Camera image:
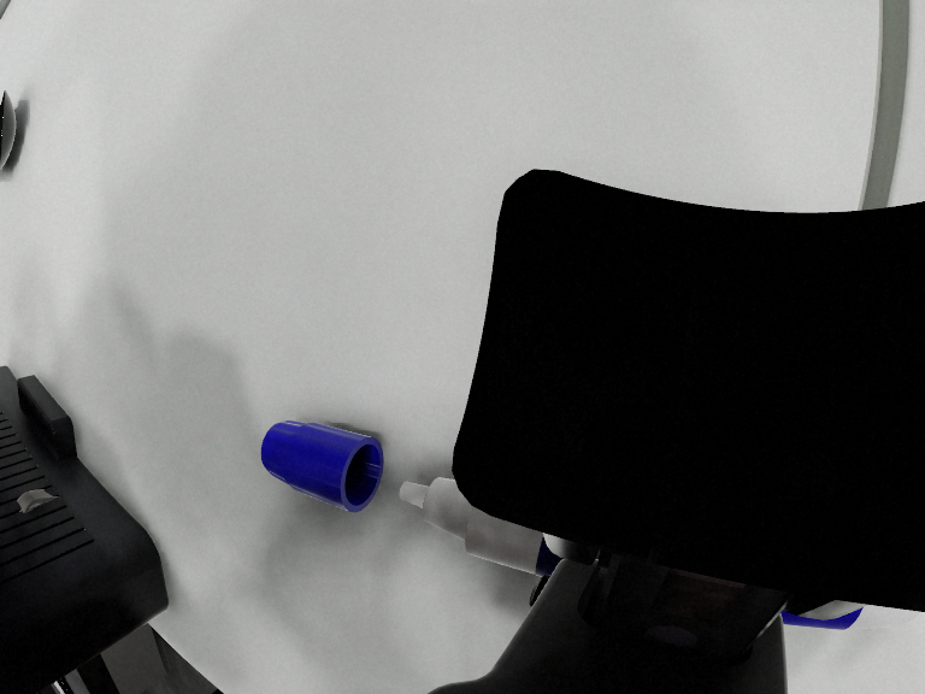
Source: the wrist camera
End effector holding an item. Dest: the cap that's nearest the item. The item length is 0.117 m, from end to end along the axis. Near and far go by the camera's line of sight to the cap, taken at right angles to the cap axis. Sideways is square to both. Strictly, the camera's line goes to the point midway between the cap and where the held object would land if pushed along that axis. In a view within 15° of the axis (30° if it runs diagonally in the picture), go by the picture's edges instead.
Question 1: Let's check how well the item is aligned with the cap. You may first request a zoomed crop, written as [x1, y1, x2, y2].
[280, 300, 540, 560]
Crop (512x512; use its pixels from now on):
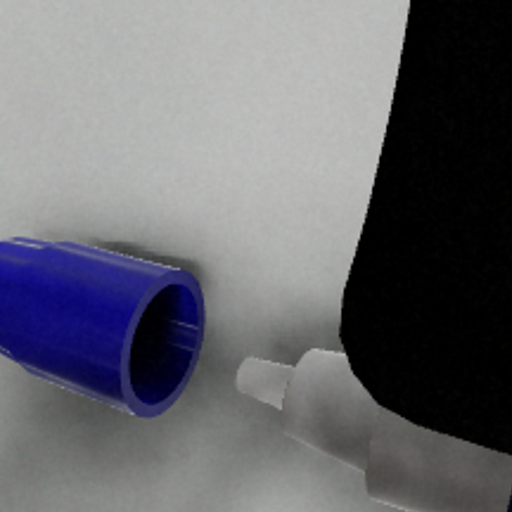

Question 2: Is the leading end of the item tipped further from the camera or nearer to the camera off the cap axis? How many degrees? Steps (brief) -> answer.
If it were straight, the item would be seen about 66° from end-on
It's seen about 66° from end-on
Its tail end leans 66 - 66 = 0°
Final answer: 0°

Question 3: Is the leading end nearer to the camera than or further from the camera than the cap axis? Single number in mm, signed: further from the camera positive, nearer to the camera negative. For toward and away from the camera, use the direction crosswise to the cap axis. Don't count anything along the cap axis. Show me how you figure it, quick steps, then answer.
Leading end at (244, 373), cap at (165, 344)
Gap along the axis ≈ 11.7 mm
Pushed straight in, it lands at (156, 347)
Its miss has a component of 7.2 px nearer to the camera
Scale that way ≈ 4.18 px/mm
Offset = 7.2 / 4.18 = 1.7 mm
Final answer: -1.7

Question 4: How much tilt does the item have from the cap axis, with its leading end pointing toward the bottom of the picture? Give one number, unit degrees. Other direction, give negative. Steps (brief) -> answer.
Leading end at (244, 373)
20 mm back along its center line: (413, 426)
If it were straight, that would be at (414, 420)
The difference has a component of 7.0 px toward the bottom of the picture
At about 9.46 px/mm, that's 7.0 / 9.46 = 0.7 mm
Its tail end leans asin(0.7 / 20) = 2° that way, so its leading end points toward the top of the picture
Final answer: -2

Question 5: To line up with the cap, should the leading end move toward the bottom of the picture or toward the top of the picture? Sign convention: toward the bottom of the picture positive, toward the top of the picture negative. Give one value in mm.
-0.6
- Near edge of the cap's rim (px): (133, 334)
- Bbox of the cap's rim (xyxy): [129, 283, 197, 404]
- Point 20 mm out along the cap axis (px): (318, 389)
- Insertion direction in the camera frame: [-0.92, -0.14, 0.36]
